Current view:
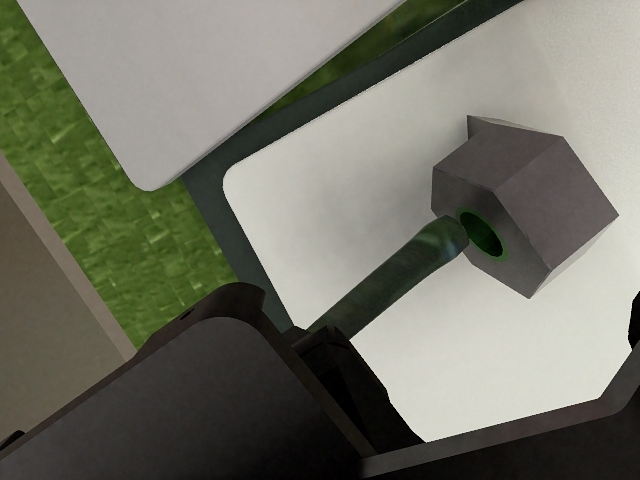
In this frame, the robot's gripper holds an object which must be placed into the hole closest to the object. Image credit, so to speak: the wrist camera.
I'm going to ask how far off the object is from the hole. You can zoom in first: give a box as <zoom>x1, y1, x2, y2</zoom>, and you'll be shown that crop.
<zoom>330, 110, 550, 330</zoom>
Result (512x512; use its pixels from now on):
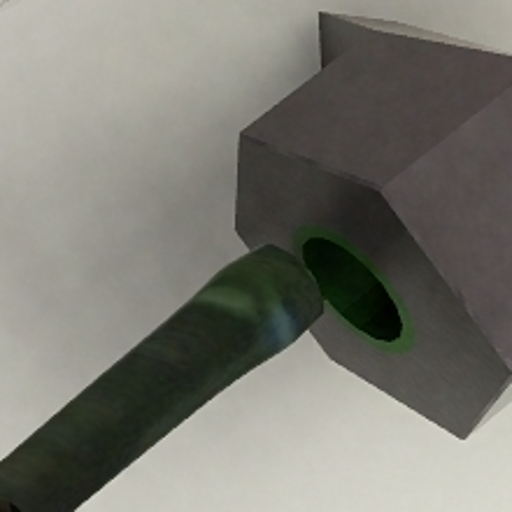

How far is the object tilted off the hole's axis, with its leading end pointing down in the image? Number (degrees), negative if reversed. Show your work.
Leading end at [298, 272]
50 mm back along its center line: [68, 457]
If it were straight, that would be at [66, 454]
The difference has a component of 3.8 px down in the image
At about 6.2 px/mm, that's 3.8 / 6.2 = 0.6 mm
Its rear end leans asin(0.6 / 50) = 1° that way, so its leading end points up in the image
Answer: -1

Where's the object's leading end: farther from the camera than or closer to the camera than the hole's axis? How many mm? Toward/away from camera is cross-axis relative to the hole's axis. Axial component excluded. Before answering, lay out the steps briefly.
Leading end at [298, 272], hole at [350, 289]
Gap along the axis ≈ 3.7 mm
Pushed straight in, it lands at [315, 258]
Its miss has a component of 5.4 px farther from the camera
Scale that way ≈ 2.37 px/mm
Offset = 5.4 / 2.37 = 2.3 mm
Answer: 2.3 mm farther

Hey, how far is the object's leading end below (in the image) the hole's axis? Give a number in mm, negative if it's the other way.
-7.5

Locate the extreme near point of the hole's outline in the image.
[373, 273]

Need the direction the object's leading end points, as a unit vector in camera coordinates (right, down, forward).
[0.79, -0.61, 0.09]

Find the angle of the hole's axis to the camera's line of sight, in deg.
68

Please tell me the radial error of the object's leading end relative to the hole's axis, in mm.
7.9

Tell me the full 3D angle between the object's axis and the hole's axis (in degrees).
1
